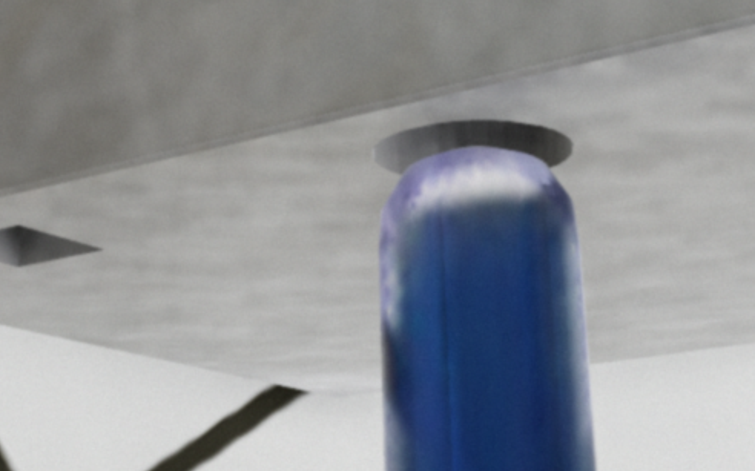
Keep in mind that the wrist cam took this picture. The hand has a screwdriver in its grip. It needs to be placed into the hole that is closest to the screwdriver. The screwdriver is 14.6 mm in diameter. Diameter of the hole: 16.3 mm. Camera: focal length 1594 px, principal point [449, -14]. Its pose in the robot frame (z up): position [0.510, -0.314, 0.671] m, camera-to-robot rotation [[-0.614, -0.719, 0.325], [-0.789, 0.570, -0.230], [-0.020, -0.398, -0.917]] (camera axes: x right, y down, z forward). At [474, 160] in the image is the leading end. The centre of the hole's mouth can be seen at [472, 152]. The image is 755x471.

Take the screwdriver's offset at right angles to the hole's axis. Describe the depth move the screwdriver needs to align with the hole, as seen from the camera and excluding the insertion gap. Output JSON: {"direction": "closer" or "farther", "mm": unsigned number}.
{"direction": "farther", "mm": 9.2}
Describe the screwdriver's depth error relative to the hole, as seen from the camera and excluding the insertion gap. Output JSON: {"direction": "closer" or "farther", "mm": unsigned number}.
{"direction": "closer", "mm": 9.2}
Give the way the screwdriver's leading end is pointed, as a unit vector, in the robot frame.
[0.81, -0.58, -0.07]
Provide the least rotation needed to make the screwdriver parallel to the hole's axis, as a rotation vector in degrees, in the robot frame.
[-2, -3, -1]
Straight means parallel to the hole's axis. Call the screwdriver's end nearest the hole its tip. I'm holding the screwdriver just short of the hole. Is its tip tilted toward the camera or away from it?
Away from the camera.
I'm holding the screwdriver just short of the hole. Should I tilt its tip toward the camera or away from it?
Toward the camera.
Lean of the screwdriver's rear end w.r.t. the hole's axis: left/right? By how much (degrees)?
right, 1 degree
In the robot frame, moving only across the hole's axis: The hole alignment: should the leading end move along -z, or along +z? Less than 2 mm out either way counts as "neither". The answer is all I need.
-z
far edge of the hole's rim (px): [474, 181]
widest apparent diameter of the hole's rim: 199 px
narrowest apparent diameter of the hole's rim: 61 px
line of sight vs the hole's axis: 73 degrees
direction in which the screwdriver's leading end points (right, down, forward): [-0.04, -0.89, 0.46]
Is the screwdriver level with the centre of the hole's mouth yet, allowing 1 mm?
no
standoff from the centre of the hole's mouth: 3.5 mm
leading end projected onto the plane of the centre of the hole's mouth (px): [473, 115]
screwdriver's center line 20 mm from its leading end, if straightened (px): [485, 437]
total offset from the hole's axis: 9.2 mm
